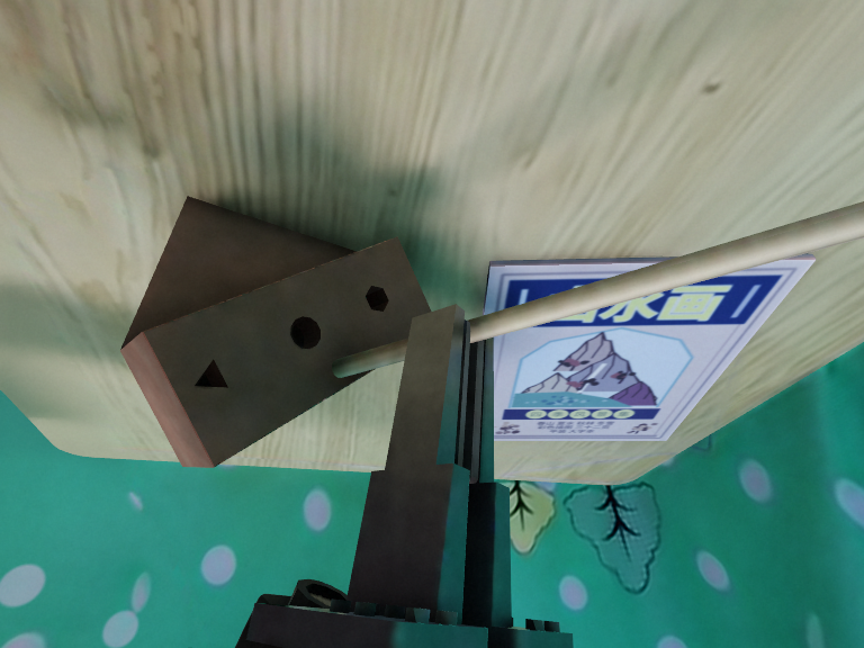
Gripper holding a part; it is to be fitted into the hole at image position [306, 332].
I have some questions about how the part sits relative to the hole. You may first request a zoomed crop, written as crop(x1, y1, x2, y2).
crop(250, 270, 430, 450)
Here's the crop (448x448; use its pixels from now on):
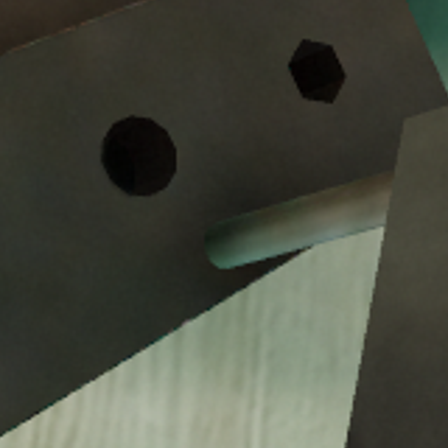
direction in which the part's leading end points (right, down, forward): [-0.79, 0.25, 0.56]
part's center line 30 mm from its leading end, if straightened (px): (348, 211)
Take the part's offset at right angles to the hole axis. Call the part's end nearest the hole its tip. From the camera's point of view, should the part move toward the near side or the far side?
Toward the near side.
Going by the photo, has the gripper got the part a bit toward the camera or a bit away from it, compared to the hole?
A bit away from the camera, 5 mm.
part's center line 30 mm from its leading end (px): (387, 198)
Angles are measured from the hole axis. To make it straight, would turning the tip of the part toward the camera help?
No
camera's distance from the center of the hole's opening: 17.2 cm
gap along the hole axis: 4 mm
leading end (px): (218, 246)
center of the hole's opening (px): (140, 156)
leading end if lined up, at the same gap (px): (153, 150)
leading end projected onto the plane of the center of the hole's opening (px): (204, 250)
